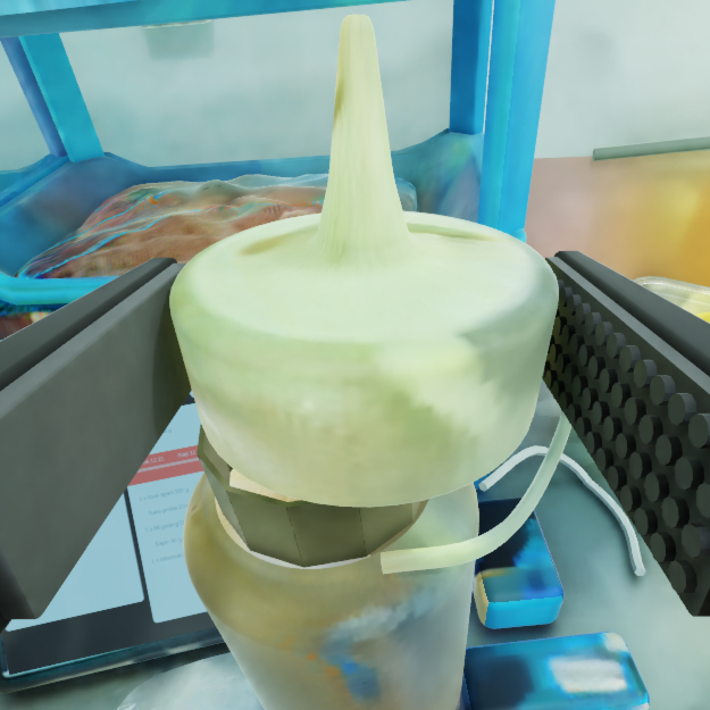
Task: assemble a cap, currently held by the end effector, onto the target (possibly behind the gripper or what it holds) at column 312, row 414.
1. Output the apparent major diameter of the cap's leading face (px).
332 px
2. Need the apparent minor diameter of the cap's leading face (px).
196 px
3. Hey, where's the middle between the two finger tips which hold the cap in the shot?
(366, 300)
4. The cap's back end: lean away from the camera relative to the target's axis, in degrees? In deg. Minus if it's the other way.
4
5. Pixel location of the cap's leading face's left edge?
(202, 404)
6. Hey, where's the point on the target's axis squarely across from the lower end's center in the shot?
(299, 347)
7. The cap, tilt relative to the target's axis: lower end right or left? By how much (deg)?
Left, 4°
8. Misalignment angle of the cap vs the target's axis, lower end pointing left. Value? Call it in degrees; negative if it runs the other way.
4
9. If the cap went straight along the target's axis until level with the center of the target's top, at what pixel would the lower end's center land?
(374, 458)
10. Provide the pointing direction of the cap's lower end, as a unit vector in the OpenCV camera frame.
[0.02, 0.79, 0.62]
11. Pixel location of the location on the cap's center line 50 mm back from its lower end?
(359, 98)
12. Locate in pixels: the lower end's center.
(367, 388)
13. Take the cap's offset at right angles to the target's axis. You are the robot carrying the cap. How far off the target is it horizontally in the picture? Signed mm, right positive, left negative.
+13 mm
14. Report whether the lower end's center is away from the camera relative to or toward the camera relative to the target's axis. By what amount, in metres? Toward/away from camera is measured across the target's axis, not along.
Toward, 0.018 m
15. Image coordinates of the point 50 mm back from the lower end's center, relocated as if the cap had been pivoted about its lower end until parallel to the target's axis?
(338, 104)
